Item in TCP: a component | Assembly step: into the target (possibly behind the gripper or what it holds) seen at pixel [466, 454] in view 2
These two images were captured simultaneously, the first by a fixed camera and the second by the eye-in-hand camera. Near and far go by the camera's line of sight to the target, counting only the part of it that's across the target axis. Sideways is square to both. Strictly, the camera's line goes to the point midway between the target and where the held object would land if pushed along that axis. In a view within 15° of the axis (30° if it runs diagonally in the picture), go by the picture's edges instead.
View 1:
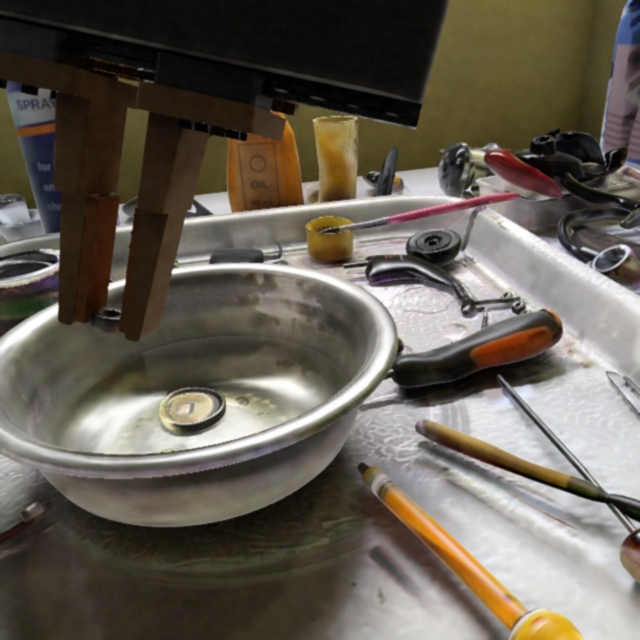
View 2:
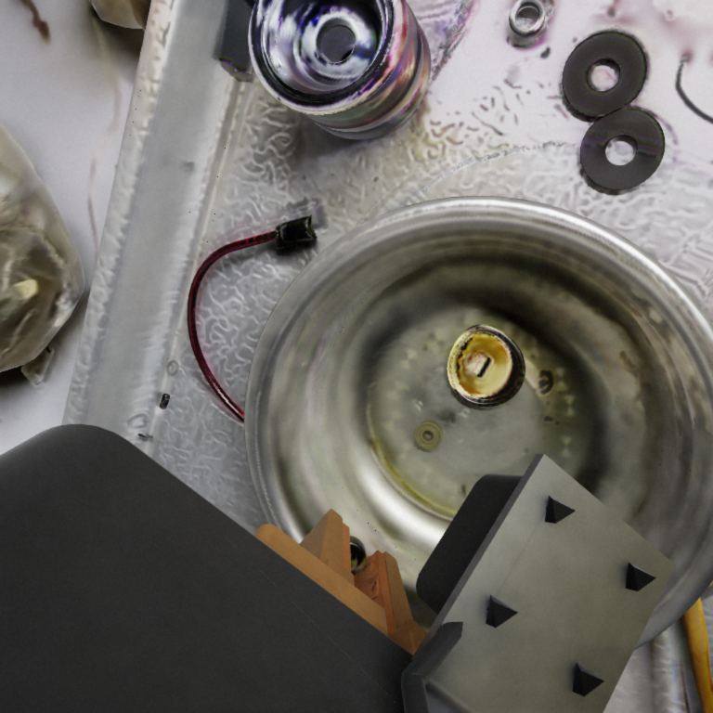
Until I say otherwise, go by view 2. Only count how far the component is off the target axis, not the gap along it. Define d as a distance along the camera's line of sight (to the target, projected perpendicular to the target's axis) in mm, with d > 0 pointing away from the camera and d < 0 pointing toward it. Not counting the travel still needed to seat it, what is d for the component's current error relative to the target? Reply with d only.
33.8

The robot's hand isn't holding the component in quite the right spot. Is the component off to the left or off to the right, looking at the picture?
It's off to the left.

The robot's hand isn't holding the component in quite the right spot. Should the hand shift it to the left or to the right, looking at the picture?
It should shift it to the right.

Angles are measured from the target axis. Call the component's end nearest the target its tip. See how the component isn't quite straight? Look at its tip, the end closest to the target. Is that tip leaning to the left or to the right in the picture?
Left

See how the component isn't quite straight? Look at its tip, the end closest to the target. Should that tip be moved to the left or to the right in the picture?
Right

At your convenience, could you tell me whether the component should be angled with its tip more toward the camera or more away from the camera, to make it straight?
Toward
